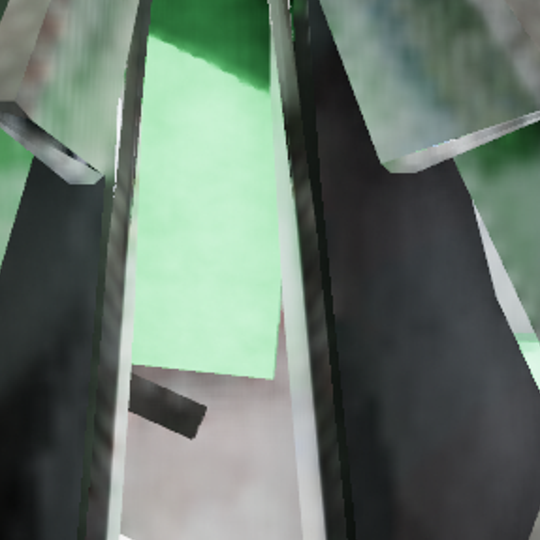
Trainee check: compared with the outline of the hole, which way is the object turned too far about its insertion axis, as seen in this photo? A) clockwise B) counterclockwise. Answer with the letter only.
B
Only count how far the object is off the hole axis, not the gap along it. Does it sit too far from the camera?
No.
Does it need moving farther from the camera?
Yes.
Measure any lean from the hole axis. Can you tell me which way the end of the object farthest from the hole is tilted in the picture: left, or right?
Left
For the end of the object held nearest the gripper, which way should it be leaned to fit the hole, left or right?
right
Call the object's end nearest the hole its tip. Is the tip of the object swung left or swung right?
It's swung right.
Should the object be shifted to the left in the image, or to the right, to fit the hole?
It should be shifted to the left.
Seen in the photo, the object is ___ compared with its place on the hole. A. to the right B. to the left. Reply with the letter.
A
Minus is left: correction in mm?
-3.9 mm
